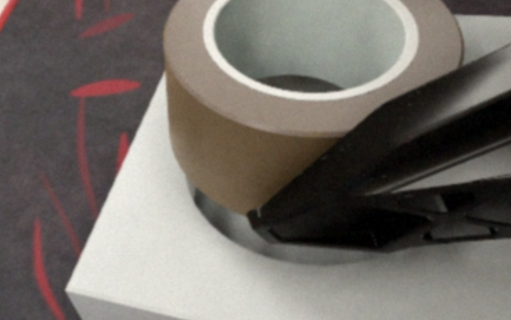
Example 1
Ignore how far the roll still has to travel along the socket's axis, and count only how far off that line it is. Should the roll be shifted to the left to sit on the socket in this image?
No
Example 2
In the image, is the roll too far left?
Yes
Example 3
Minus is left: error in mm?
-4.0 mm
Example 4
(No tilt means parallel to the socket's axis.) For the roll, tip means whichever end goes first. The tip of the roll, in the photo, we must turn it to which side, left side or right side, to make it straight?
right
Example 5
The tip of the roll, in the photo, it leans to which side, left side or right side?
left
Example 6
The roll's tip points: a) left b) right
a
